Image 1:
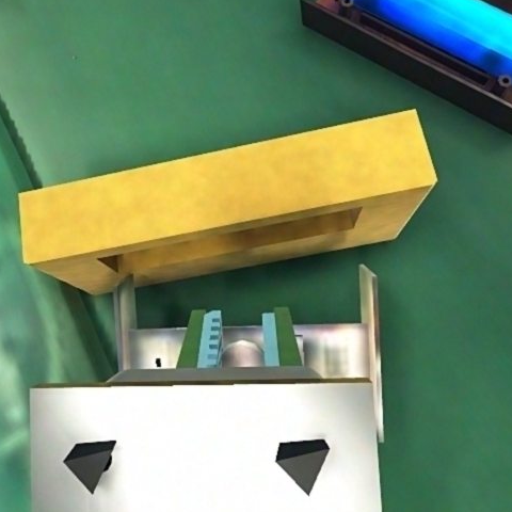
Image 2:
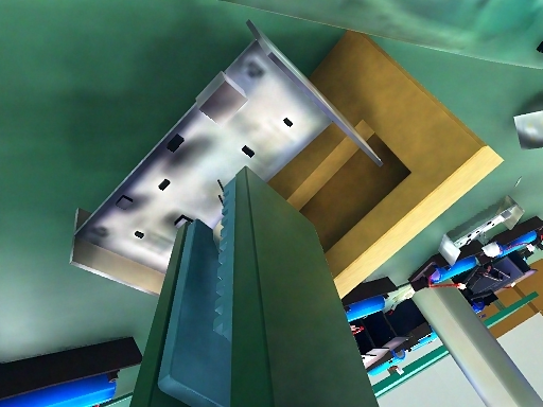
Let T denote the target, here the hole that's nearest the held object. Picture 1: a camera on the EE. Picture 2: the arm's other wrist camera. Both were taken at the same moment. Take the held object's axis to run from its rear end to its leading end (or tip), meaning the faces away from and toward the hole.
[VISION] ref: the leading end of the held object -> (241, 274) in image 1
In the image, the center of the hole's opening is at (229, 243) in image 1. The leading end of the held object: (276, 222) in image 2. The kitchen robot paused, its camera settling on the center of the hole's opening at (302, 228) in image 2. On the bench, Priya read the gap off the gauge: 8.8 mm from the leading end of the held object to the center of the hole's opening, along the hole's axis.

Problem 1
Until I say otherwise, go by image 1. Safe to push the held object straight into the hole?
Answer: Not yet. Swing the held object's rear end 7° right and 21° closer to the camera, pivoting on its leading end. Shift the held object 1.7 mm left and 3.2 mm closer to the camera. Then push it straight in.

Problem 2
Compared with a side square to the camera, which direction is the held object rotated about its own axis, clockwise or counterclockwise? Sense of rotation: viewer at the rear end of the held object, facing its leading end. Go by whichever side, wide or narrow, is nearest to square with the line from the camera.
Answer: Counterclockwise
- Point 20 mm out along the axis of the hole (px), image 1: (242, 314)
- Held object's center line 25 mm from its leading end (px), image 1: (246, 362)
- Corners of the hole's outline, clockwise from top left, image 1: (96, 258), (362, 206), (353, 228), (118, 273)
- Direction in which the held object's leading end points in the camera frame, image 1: [-0.06, -1.00, -0.06]
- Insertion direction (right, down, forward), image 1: [-0.15, -0.94, 0.30]
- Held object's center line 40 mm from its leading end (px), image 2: (168, 152)
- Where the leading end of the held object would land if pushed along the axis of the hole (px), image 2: (293, 223)
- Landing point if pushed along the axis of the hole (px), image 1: (236, 244)
